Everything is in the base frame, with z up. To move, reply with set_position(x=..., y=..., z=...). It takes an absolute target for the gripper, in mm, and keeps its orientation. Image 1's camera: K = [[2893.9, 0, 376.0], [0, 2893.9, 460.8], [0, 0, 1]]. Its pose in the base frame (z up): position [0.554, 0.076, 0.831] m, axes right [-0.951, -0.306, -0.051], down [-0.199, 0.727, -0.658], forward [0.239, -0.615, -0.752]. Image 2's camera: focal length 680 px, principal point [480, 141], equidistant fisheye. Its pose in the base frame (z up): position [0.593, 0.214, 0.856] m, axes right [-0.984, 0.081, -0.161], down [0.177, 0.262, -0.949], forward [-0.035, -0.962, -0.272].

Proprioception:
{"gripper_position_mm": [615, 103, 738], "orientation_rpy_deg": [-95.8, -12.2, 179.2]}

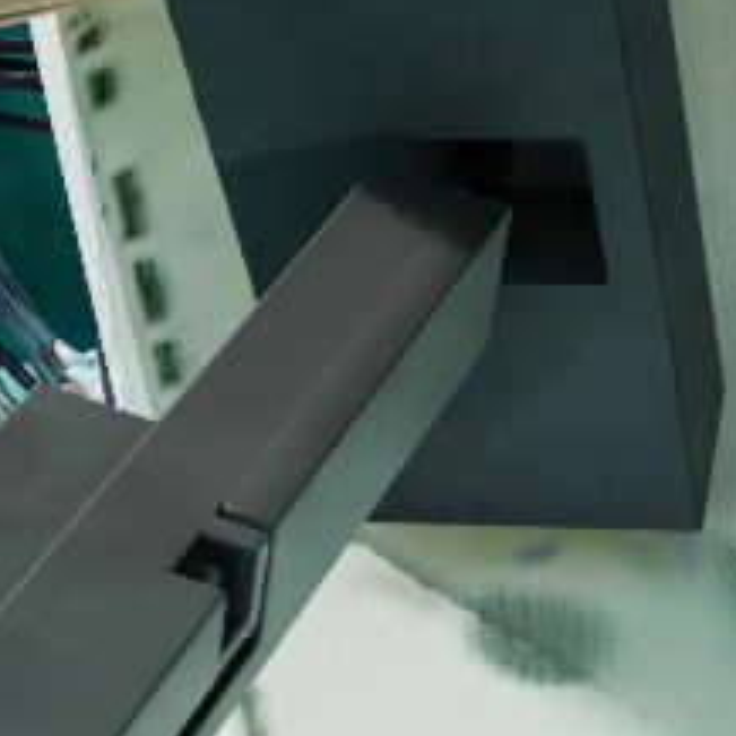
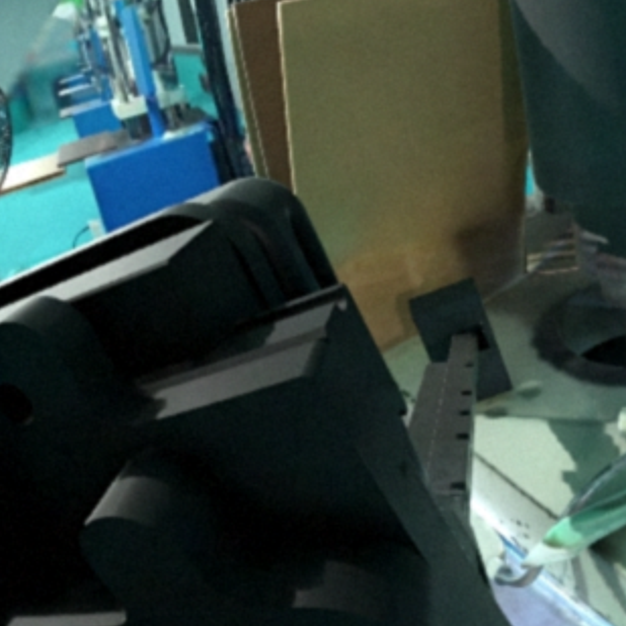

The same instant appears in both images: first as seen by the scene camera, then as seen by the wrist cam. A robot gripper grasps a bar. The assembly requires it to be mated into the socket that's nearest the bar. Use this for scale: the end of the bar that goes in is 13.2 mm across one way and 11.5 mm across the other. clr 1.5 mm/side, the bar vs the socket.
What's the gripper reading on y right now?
103
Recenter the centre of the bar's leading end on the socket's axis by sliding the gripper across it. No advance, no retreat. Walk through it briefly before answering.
Now at [615, 103, 738]
Move by [-4, -1, -4]
x: 615 - 4 = 611
y: 103 - 1 = 102
z: 738 - 4 = 734
=> set_position(x=611, y=102, z=734)
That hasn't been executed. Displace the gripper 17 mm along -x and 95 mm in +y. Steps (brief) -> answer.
Now at [615, 103, 738]
Move by [-17, 95, 0]
x: 615 - 17 = 598
y: 103 + 95 = 198
z: 738 + 0 = 738
=> set_position(x=598, y=198, z=738)
